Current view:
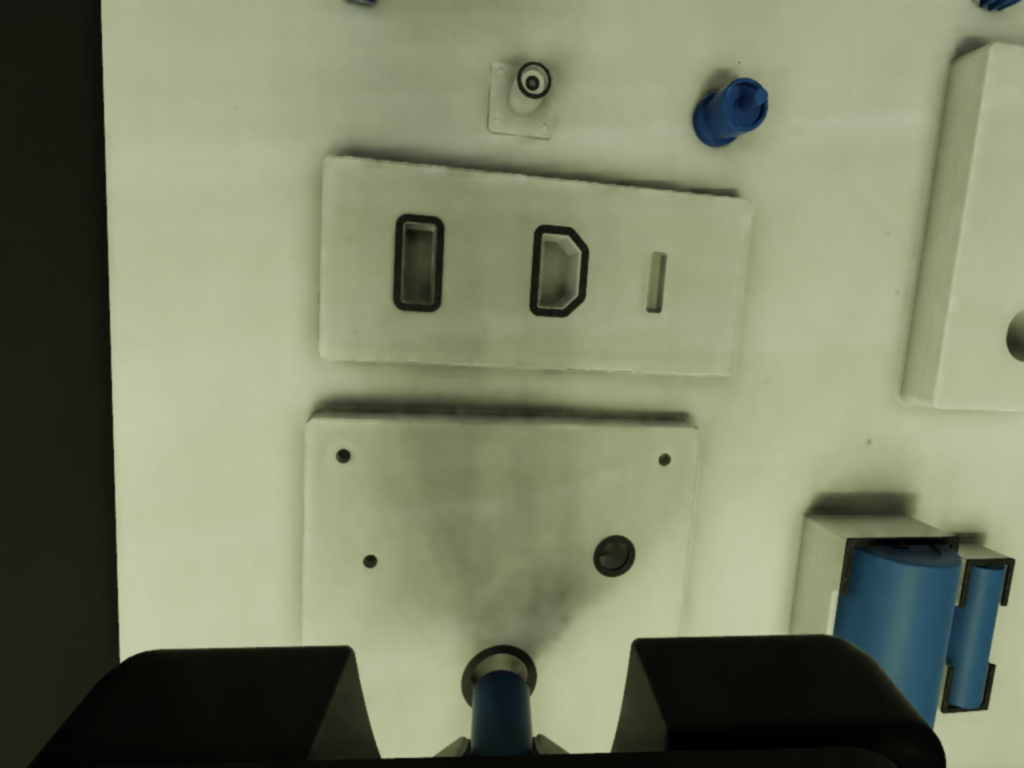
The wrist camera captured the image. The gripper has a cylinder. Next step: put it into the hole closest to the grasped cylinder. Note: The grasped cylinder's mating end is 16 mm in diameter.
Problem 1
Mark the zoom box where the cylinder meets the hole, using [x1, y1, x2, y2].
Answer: [430, 598, 600, 768]
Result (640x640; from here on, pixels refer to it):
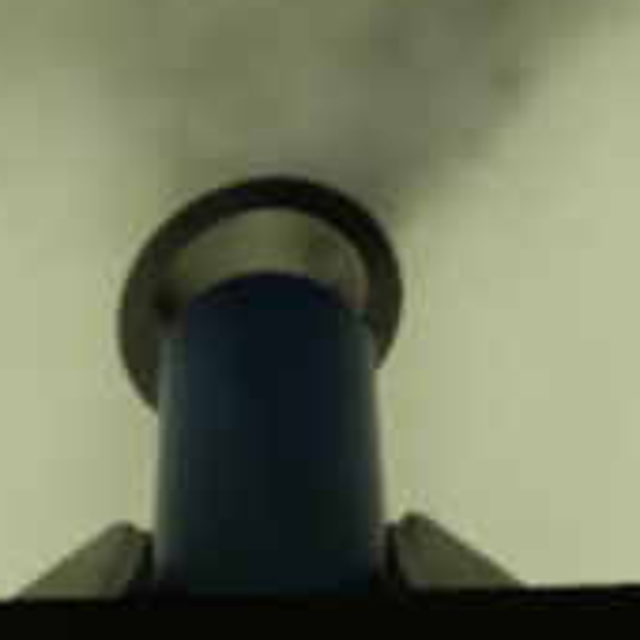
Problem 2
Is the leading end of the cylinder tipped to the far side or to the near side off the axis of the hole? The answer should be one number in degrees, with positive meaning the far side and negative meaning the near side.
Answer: -2
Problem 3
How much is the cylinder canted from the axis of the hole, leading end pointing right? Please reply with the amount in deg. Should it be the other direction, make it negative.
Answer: 10
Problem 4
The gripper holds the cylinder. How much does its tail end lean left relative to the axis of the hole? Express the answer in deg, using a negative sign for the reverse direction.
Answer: 10
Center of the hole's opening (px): [261, 311]
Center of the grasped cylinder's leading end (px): [268, 359]
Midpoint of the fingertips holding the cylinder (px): [257, 580]
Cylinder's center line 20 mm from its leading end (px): [269, 579]
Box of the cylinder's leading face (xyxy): [162, 266, 375, 451]
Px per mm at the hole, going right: 13.1
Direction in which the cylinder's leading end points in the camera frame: [-0.02, -0.20, 0.98]
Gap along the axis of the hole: 5.0 mm
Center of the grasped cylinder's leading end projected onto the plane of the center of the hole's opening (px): [258, 317]
